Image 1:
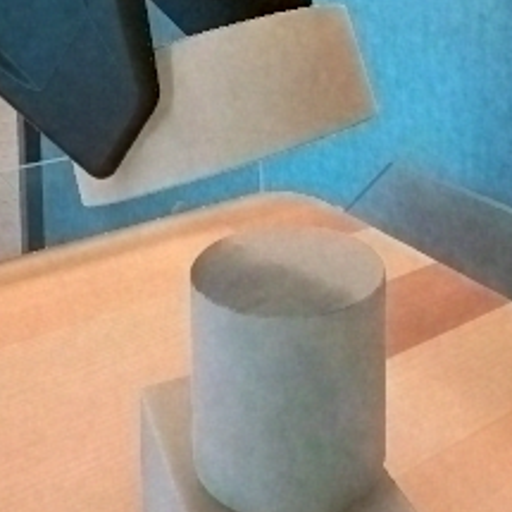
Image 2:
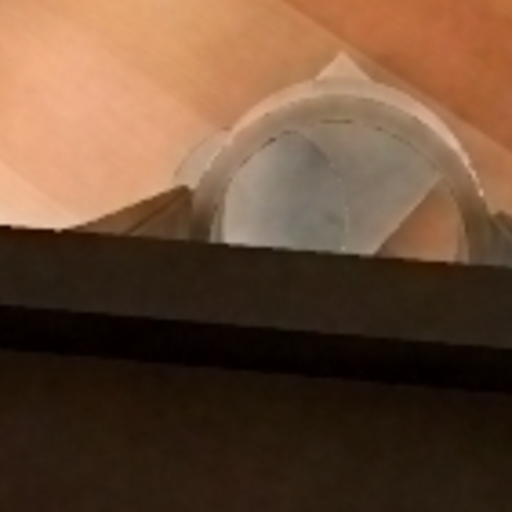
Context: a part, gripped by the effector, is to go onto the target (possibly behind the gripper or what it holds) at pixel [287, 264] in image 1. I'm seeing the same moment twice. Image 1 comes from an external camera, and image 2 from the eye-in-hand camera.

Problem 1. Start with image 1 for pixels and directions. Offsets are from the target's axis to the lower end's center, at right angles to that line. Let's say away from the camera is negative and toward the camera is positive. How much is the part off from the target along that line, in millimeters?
+9.2 mm
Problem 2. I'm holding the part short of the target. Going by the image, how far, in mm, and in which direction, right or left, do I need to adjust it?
7.3 mm, right
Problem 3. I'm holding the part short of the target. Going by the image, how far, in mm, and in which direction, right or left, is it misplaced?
7.3 mm, left
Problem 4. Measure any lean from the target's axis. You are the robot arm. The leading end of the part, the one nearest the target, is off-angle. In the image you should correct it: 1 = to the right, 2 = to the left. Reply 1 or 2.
2
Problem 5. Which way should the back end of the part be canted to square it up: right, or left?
It should be canted right.
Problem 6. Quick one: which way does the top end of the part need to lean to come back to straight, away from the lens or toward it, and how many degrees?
Toward the lens, 15°
